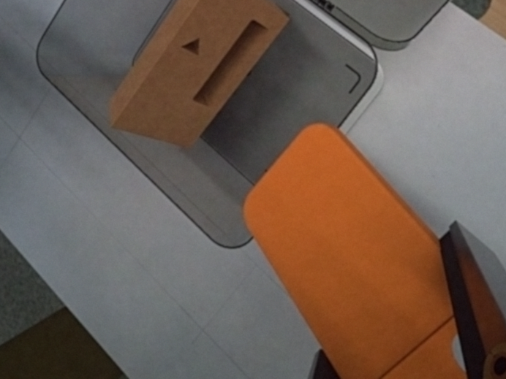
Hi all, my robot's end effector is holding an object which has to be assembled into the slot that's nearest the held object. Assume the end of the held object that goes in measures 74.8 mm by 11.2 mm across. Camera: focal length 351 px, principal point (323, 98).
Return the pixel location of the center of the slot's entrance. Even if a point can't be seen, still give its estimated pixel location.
(229, 65)

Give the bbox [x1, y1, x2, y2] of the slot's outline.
[191, 18, 269, 107]

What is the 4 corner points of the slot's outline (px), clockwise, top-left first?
(252, 18), (269, 29), (209, 107), (191, 100)

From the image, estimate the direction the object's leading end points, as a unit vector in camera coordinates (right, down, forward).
[-0.60, -0.65, 0.46]

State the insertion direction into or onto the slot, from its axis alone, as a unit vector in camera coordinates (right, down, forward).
[-0.44, -0.57, 0.69]

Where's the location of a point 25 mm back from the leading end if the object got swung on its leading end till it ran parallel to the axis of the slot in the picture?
(296, 196)

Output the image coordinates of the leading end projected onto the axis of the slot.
(278, 162)

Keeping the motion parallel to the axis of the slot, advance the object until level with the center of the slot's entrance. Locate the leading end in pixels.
(230, 64)

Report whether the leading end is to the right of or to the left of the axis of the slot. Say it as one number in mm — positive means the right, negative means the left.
0.4

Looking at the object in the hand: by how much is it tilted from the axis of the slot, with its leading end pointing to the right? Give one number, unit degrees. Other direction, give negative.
-8.9

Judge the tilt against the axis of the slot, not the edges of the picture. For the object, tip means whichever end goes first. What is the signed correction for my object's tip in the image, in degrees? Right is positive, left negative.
8.9°

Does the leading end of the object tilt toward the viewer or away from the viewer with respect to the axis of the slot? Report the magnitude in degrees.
toward, 14.3°
